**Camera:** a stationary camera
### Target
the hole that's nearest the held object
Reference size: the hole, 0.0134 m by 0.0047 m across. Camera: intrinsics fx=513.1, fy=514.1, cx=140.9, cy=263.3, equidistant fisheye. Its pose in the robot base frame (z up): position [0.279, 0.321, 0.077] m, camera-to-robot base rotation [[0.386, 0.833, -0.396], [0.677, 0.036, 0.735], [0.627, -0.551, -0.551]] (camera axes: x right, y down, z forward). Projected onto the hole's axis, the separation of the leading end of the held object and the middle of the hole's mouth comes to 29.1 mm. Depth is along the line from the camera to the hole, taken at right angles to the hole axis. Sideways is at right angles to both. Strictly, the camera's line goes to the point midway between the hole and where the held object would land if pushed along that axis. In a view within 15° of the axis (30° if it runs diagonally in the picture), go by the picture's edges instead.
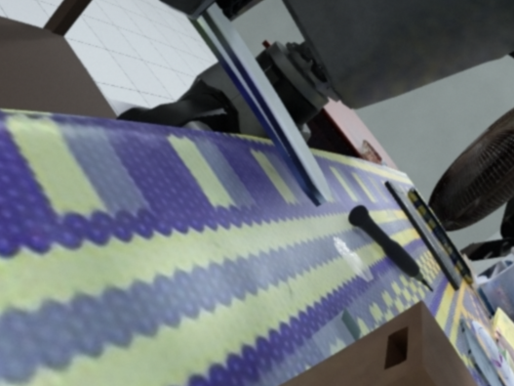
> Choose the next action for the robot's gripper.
Swing the held object's tail end 9 degrees left and 3 degrees away from the camera, pivoting on its leading end. Turn it 2 degrees clockwise, as seen from its tail end. Move the held object 5 mm left and 8 mm away from the camera. Then push it straight in.
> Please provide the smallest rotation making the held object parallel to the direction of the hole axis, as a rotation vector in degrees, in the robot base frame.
[4, -9, -1]
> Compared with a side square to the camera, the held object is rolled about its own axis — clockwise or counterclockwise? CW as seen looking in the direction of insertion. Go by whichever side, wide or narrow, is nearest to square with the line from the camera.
clockwise
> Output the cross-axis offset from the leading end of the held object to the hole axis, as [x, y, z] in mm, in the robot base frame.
[-2.7, 5.9, -6.8]
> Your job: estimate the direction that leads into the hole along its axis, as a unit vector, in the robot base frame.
[0.91, 0.43, 0.00]
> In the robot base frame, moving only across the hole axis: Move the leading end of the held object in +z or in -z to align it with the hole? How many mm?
-z, 7 mm
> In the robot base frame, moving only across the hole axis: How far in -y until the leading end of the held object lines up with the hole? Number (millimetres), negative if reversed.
-6
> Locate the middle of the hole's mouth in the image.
[396, 347]
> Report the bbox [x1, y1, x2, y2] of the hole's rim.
[384, 326, 408, 369]
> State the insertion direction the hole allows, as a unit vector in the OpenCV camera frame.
[0.64, 0.77, -0.05]
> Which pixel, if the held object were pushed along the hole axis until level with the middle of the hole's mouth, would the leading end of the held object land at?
[430, 344]
